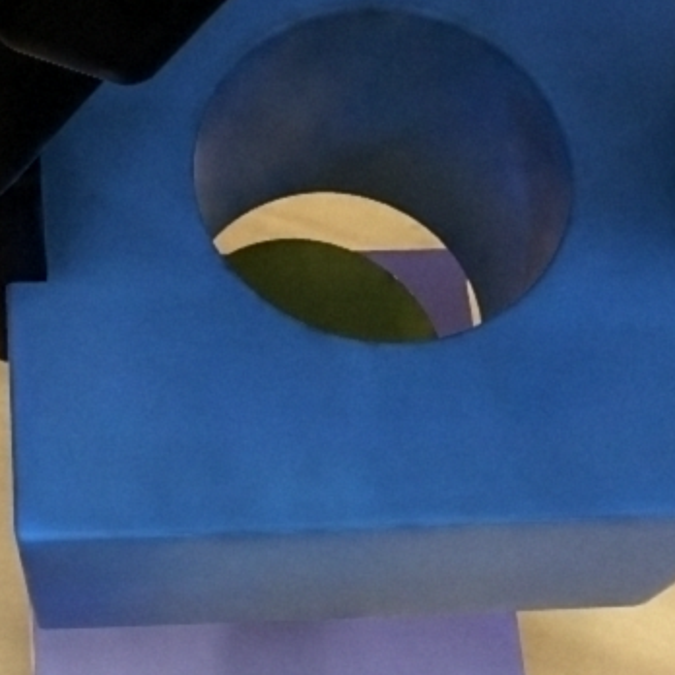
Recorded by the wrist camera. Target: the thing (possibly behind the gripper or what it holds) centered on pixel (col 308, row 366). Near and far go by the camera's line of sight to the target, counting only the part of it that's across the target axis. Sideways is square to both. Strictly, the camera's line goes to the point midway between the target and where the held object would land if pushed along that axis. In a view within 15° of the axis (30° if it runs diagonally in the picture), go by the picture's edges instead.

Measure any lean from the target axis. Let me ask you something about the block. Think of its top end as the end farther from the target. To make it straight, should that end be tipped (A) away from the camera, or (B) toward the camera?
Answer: A

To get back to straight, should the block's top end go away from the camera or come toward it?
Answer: Away

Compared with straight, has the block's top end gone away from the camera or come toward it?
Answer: Toward

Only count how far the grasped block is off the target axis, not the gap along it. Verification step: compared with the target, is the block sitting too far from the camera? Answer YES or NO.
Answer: YES

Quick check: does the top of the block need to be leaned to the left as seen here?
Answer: No.

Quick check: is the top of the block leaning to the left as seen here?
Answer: Yes.
